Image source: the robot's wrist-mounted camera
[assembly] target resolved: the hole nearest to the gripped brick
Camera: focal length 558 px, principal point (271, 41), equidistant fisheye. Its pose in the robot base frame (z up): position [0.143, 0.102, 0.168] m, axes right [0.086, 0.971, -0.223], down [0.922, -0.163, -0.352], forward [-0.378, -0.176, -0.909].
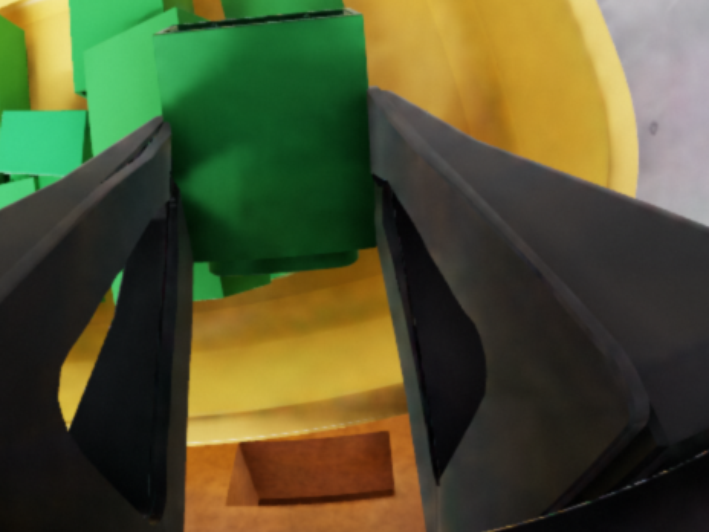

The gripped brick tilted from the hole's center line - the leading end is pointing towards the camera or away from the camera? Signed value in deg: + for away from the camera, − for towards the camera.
0
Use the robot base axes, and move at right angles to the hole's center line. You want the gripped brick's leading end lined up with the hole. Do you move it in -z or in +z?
+z
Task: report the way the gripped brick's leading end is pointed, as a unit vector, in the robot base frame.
[0.87, -0.09, -0.48]
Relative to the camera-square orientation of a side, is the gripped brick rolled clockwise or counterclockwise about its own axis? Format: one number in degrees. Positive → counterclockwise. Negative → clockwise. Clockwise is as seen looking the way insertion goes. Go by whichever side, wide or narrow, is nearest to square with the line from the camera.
-3
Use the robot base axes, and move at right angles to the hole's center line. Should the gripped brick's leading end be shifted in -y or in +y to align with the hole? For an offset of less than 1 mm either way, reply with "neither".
-y
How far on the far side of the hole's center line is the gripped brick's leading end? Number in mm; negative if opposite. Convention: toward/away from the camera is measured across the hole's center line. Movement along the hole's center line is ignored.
3
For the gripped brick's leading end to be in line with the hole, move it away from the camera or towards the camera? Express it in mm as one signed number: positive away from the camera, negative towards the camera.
-3
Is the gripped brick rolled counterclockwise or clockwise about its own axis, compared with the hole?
Counterclockwise
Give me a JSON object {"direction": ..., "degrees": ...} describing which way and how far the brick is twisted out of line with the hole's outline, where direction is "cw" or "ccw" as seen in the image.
{"direction": "ccw", "degrees": 5}
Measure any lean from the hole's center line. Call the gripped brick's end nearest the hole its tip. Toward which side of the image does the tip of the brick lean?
Left
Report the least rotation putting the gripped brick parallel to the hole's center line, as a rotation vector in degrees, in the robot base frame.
[2, 1, 4]
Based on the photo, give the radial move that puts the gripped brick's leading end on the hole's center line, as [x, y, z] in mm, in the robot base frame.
[1.8, -3.6, 3.2]
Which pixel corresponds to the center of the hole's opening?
(310, 470)
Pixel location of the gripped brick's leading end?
(283, 259)
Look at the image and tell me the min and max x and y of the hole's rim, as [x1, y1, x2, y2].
[224, 430, 395, 506]
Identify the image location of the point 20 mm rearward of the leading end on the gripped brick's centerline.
(272, 155)
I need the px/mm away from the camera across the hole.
3.1
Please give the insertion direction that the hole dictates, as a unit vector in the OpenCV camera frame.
[0.19, 0.97, 0.13]
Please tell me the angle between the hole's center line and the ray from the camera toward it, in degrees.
39
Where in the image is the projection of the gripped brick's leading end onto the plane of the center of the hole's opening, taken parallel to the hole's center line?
(327, 457)
